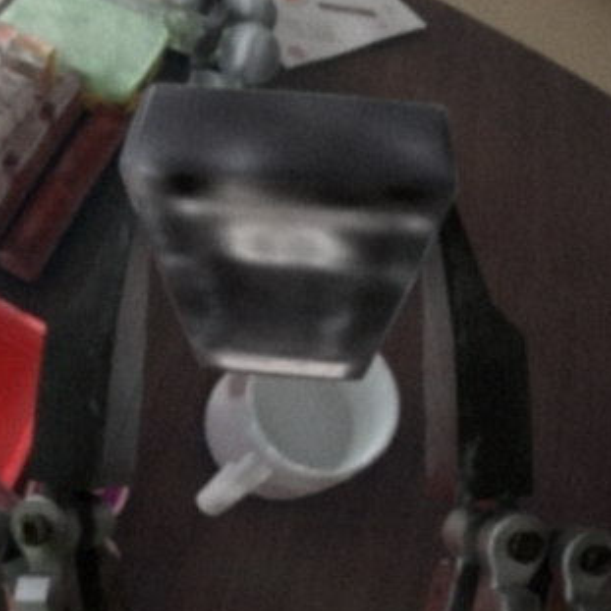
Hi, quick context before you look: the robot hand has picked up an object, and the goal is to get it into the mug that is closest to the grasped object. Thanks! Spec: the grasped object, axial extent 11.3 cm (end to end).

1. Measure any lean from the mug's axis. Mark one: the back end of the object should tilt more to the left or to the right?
right

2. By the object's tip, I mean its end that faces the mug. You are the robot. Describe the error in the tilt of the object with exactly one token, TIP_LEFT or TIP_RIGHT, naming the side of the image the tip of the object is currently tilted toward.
TIP_RIGHT

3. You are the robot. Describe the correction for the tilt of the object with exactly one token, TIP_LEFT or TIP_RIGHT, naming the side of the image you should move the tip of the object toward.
TIP_LEFT

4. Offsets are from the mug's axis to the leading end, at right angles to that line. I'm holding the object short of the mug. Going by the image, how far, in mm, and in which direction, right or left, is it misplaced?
50.1 mm, left

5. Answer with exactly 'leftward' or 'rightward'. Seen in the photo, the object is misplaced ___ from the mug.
leftward

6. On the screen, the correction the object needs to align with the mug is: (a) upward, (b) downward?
(a) upward

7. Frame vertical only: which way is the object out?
Toward the bottom
